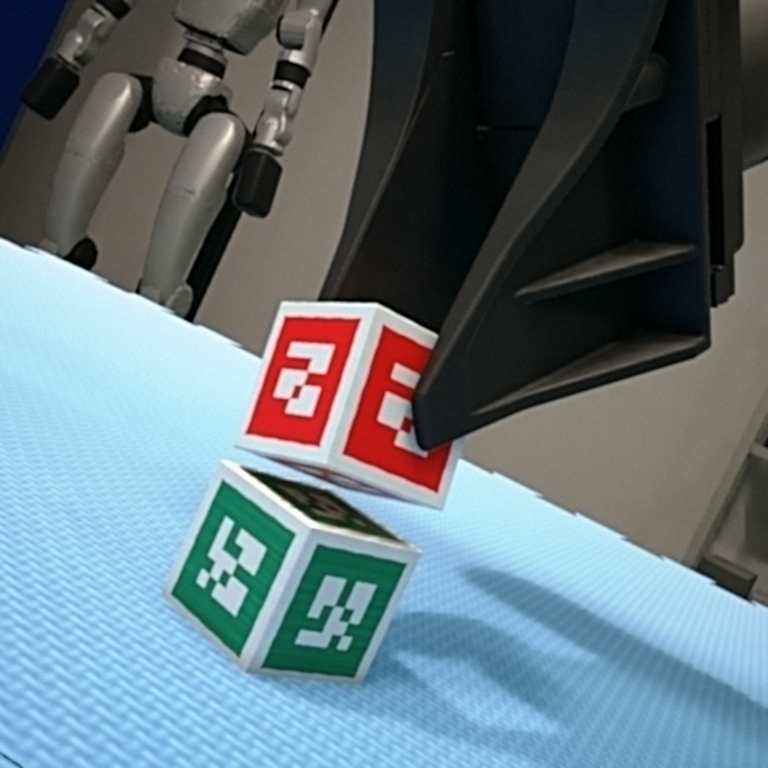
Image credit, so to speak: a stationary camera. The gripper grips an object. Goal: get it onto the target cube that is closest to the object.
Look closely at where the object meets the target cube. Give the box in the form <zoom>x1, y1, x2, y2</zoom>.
<zoom>170, 240, 520, 590</zoom>
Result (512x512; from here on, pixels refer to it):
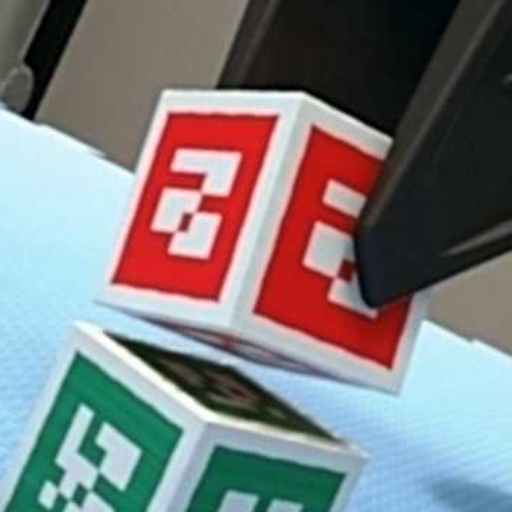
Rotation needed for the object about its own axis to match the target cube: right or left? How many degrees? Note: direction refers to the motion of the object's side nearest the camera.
Right, 7°
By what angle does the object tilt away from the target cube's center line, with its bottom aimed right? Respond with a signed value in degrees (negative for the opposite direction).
+7
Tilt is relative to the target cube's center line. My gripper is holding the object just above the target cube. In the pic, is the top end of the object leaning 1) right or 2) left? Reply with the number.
2
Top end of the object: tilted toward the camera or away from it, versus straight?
Away
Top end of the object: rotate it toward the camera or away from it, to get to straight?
Toward
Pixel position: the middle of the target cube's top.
(222, 388)
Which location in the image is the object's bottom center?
(244, 349)
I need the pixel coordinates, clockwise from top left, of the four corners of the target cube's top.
(72, 319), (234, 362), (372, 456), (208, 419)
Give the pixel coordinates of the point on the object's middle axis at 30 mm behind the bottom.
(307, 151)
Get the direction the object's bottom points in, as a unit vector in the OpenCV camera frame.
[-0.30, 0.94, -0.17]
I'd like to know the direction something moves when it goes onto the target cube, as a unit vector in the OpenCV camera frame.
[-0.42, 0.91, 0.07]
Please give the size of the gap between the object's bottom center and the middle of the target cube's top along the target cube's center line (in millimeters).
6 mm
